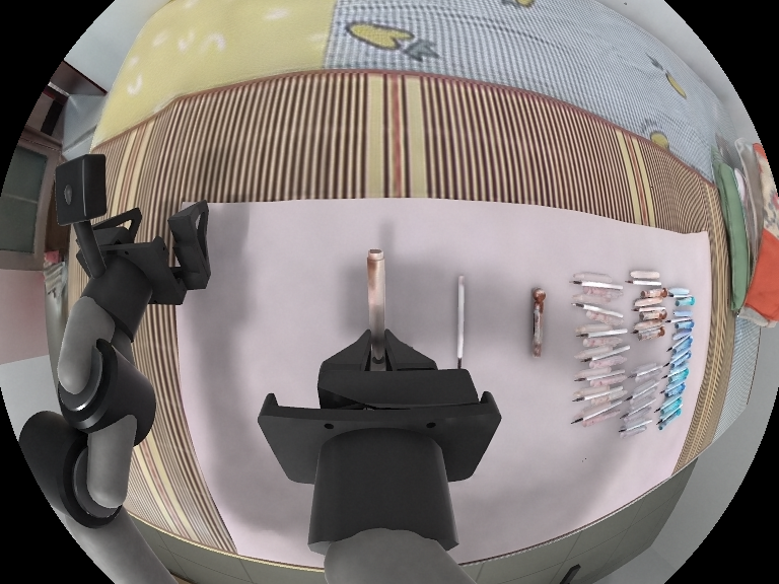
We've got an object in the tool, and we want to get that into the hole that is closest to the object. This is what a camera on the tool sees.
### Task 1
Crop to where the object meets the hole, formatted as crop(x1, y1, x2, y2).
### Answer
crop(330, 300, 440, 410)
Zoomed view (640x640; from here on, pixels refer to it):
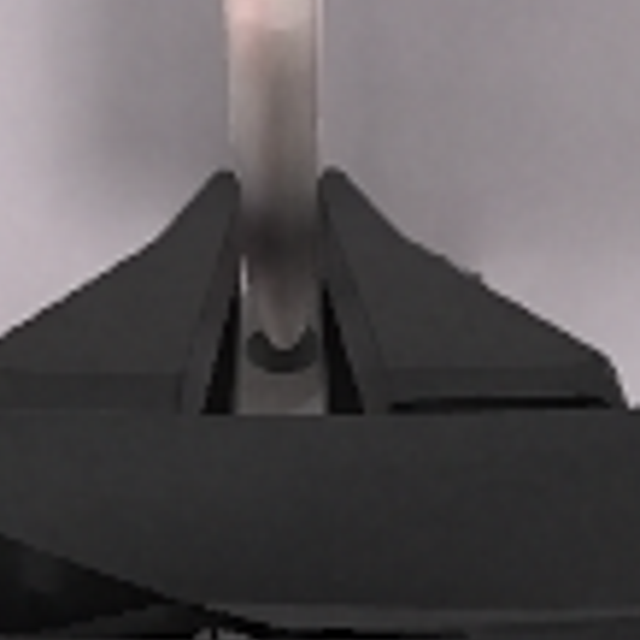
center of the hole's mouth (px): x=283, y=347
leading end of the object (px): x=283, y=340
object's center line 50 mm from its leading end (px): x=273, y=12
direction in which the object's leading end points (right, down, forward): [0.00, 0.89, 0.46]
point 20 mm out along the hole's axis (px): x=279, y=227
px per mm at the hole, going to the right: 7.4
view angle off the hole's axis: 50 deg
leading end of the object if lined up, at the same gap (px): x=283, y=327
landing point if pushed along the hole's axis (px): x=284, y=361
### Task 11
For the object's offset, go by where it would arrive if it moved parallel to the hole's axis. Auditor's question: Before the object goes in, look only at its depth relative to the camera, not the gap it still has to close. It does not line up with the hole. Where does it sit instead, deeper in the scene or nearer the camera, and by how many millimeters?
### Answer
Nearer the camera, 2.8 mm
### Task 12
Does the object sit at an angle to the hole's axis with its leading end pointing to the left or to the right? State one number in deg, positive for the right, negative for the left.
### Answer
0
